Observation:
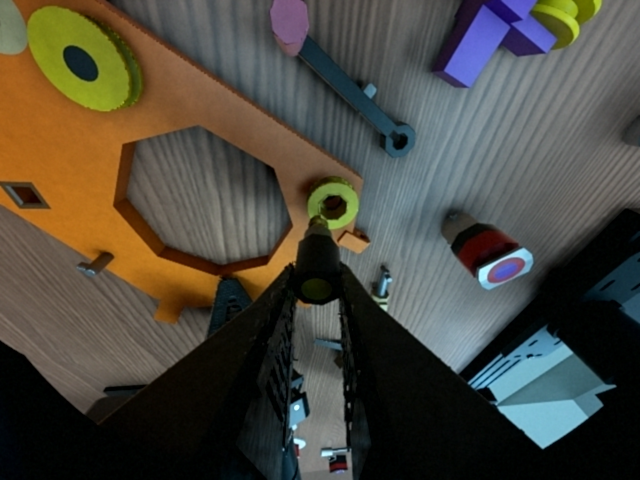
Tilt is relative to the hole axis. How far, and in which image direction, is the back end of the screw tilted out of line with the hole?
6° to the left
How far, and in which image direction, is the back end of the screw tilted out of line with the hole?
6° to the left
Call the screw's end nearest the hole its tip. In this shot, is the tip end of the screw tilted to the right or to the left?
It's tilted to the right.
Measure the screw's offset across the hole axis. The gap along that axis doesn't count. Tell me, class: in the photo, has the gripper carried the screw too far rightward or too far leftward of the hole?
It has carried it too far leftward.
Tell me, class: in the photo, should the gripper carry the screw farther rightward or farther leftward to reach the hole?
It should carry it farther rightward.
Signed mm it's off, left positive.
11.0 mm
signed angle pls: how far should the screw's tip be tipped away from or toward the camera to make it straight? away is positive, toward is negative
-2°
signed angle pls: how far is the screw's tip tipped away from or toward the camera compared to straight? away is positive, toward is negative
+2°
